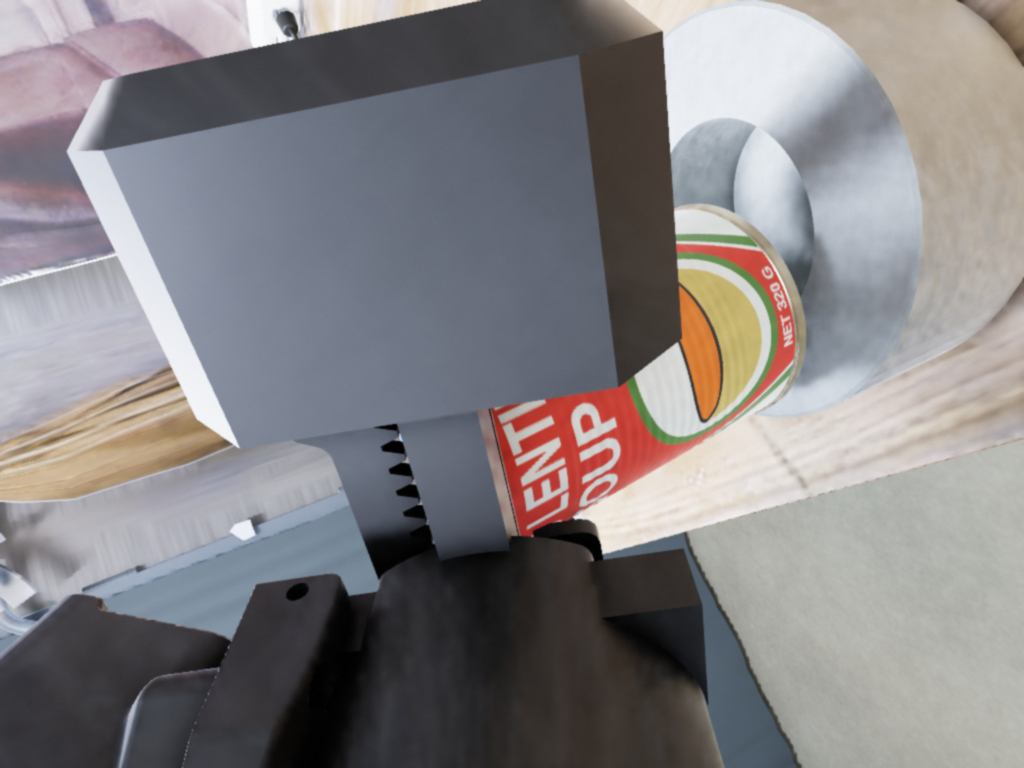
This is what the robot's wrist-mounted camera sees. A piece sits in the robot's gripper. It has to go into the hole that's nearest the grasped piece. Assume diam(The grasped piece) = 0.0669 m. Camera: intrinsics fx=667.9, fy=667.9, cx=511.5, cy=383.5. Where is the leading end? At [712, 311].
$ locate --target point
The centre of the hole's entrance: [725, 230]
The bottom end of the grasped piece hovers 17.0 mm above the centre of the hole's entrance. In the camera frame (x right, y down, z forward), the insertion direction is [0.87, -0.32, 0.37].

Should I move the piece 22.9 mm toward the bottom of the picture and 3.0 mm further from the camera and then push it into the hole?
No. That move goes the wrong way. Tilt the piece's back end 4° toward the top of the picture, pivoting on its leading end. Move the piece 22.9 mm toward the top of the picture and 3.0 mm further from the camera. Then guide it straight in.
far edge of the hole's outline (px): [664, 255]
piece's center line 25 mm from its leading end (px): [651, 340]
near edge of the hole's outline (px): [807, 195]
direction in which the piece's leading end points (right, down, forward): [0.84, -0.38, 0.40]
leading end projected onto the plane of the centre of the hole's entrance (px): [753, 296]
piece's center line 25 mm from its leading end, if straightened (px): [648, 335]
